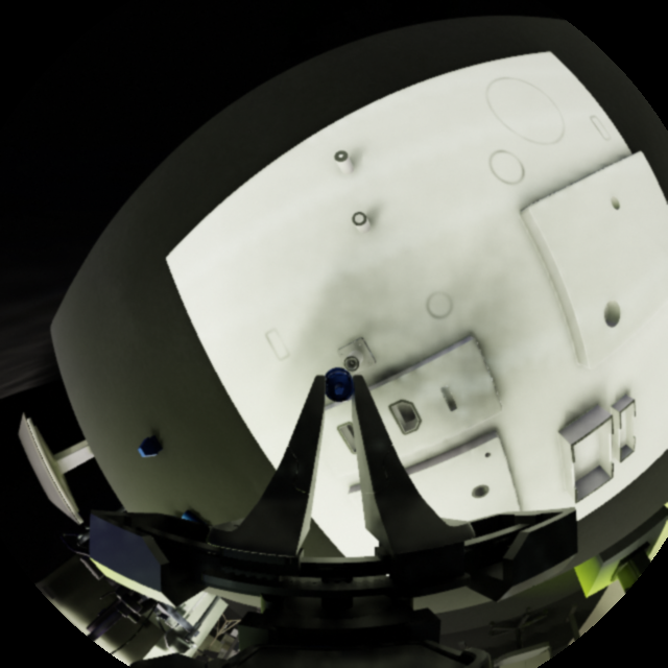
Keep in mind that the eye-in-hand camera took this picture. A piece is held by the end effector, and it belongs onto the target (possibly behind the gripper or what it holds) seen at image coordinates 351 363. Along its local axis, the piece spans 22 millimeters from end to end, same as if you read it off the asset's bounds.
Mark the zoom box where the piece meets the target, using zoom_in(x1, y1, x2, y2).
zoom_in(280, 320, 390, 430)
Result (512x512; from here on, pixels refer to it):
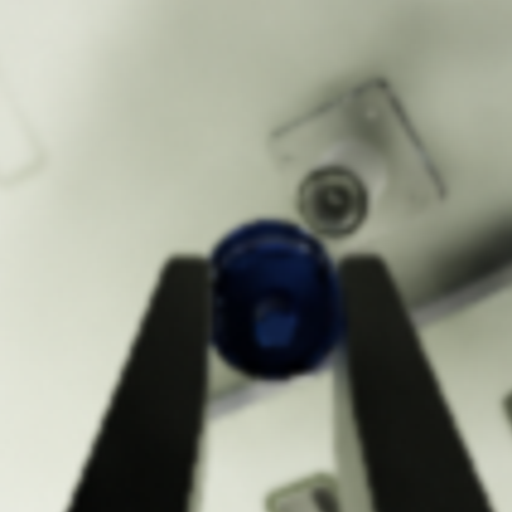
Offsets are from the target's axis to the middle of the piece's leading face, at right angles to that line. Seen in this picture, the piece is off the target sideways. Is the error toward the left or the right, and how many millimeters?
Toward the left, 3.9 mm
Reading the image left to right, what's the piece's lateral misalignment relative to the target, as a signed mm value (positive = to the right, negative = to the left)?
-3.9 mm
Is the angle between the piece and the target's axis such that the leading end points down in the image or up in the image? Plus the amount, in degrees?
8.6 degrees down
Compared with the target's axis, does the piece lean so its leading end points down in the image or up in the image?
Down
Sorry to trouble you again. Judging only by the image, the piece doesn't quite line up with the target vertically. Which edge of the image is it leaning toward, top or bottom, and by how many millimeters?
Bottom, 5.2 mm
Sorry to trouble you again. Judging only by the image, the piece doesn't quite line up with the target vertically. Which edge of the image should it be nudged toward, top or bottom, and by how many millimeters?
Top, 5.2 mm
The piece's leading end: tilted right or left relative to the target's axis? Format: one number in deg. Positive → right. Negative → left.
-15.1
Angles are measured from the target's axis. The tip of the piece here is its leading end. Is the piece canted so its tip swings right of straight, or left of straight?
Left
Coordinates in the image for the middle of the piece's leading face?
[269, 285]
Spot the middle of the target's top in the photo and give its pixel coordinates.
[332, 203]
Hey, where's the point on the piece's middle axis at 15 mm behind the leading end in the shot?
[274, 315]
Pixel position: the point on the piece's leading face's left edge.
[201, 283]
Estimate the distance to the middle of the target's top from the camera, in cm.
14.5 cm
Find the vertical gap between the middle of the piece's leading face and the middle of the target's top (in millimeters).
15.1
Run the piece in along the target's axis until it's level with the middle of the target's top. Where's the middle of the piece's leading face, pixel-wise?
[298, 244]
